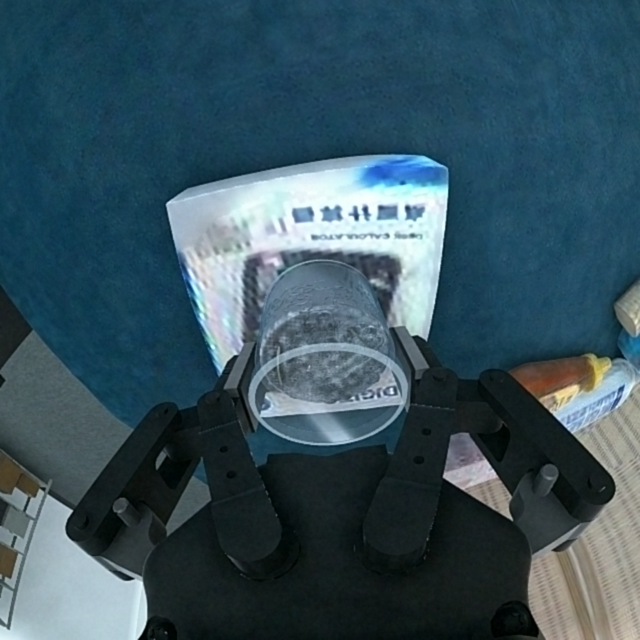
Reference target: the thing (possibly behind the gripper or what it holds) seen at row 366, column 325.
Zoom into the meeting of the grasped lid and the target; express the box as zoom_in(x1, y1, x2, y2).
zoom_in(220, 220, 460, 460)
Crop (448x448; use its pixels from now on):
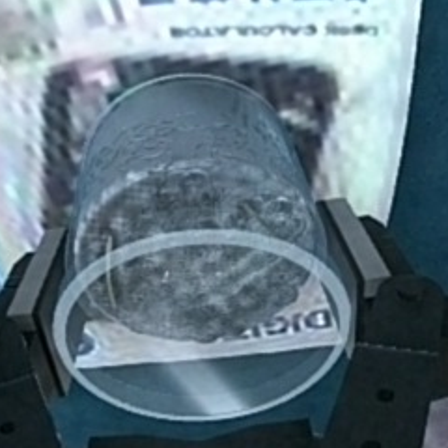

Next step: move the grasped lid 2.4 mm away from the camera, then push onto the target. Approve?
Not yet. That move goes the wrong way. Shift the grasped lid 2.4 mm towards the camera. Then push it straight on.

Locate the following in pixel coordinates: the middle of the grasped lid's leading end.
x=201, y=318

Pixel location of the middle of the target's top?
x=197, y=272

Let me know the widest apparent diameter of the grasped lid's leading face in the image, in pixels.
286 px

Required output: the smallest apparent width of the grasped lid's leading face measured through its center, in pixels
190 px

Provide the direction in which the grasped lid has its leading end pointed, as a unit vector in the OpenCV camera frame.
[-0.03, -0.59, 0.80]

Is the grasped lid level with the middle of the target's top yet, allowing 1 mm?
No

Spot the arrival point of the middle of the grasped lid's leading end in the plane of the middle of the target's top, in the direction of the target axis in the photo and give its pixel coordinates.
x=198, y=280
